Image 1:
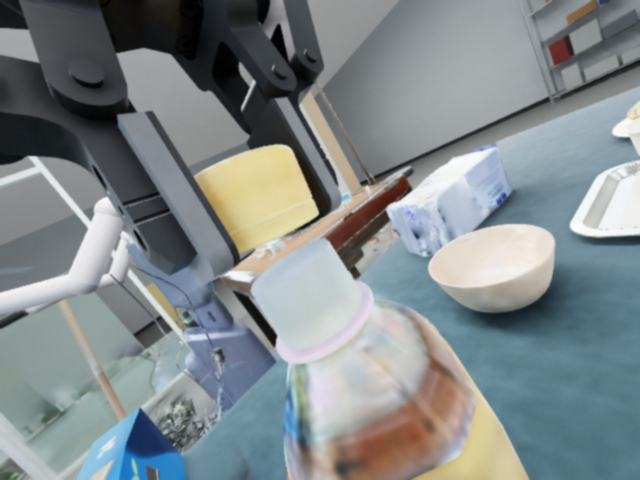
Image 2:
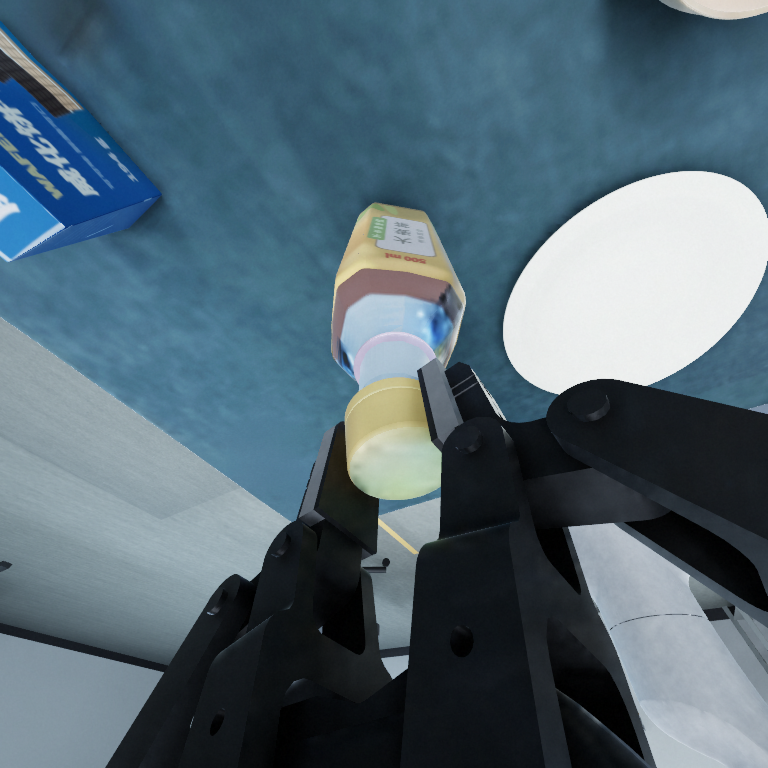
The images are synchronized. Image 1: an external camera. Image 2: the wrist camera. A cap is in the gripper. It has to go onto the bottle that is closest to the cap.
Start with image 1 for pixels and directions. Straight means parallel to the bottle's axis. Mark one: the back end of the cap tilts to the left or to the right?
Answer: right
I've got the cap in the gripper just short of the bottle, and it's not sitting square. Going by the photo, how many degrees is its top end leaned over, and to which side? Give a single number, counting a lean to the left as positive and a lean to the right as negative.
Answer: -8.0°
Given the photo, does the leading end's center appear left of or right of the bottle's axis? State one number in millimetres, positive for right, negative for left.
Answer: 0
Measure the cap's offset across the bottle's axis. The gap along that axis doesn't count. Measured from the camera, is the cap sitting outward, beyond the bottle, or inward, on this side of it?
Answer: Outward
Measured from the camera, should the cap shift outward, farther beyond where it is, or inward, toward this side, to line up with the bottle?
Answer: Inward
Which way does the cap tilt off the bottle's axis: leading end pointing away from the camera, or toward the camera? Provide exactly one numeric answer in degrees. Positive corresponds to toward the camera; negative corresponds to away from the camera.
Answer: 0.7
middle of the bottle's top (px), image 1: [289, 263]
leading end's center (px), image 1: [270, 235]
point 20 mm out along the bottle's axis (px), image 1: [251, 205]
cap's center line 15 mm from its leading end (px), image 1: [247, 187]
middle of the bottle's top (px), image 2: [395, 402]
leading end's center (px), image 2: [394, 416]
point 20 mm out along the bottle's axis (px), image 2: [395, 446]
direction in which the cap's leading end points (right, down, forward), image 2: [-0.10, -0.59, 0.80]
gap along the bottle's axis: 10 mm
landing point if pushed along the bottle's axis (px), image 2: [394, 397]
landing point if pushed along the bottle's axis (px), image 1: [287, 262]
